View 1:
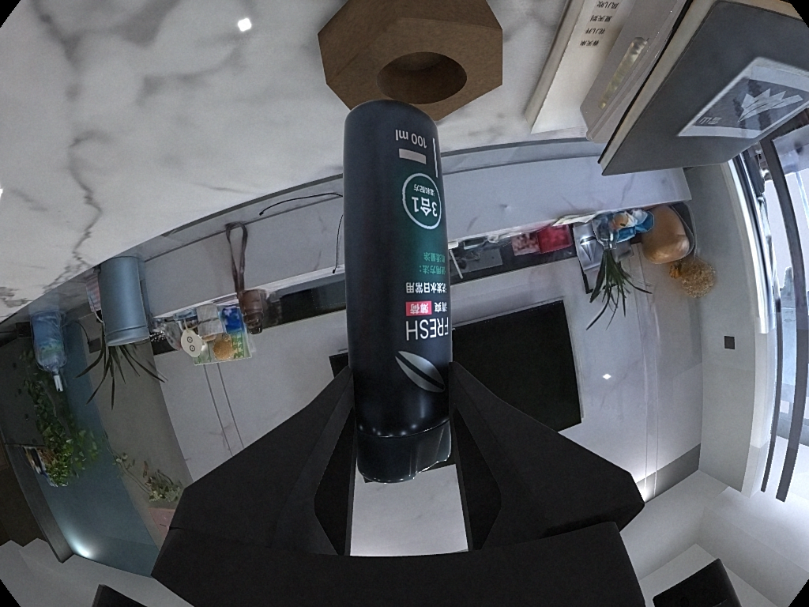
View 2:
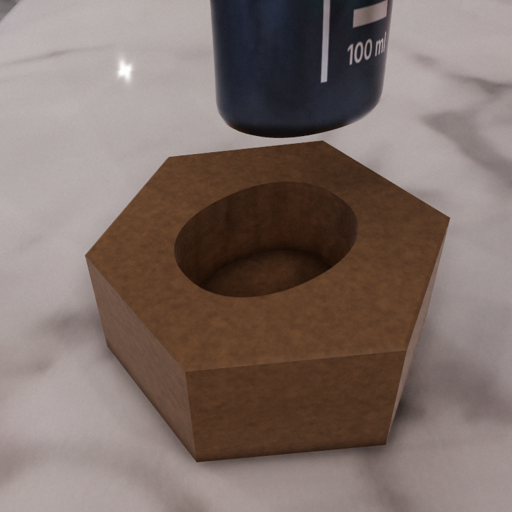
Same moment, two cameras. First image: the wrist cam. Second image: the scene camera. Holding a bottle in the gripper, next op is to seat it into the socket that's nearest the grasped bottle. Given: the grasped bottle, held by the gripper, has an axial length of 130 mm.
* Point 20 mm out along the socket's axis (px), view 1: (435, 117)
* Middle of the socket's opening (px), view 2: (266, 234)
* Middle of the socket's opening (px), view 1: (423, 80)
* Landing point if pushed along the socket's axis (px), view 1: (381, 81)
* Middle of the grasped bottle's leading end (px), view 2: (297, 114)
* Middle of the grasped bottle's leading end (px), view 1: (391, 119)
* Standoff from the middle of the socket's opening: 20 mm
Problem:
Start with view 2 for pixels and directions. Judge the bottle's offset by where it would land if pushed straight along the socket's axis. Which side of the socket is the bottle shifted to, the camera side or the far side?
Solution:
The far side, 17 mm.
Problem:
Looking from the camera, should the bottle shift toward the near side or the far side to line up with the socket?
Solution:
Near side
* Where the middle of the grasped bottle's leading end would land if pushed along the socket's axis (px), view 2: (295, 187)
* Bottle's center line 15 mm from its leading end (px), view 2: (301, 45)
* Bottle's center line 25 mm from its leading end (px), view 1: (394, 177)
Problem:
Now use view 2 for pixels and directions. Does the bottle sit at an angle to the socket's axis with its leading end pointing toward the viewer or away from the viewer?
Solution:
Toward
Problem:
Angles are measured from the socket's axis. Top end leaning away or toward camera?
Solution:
away
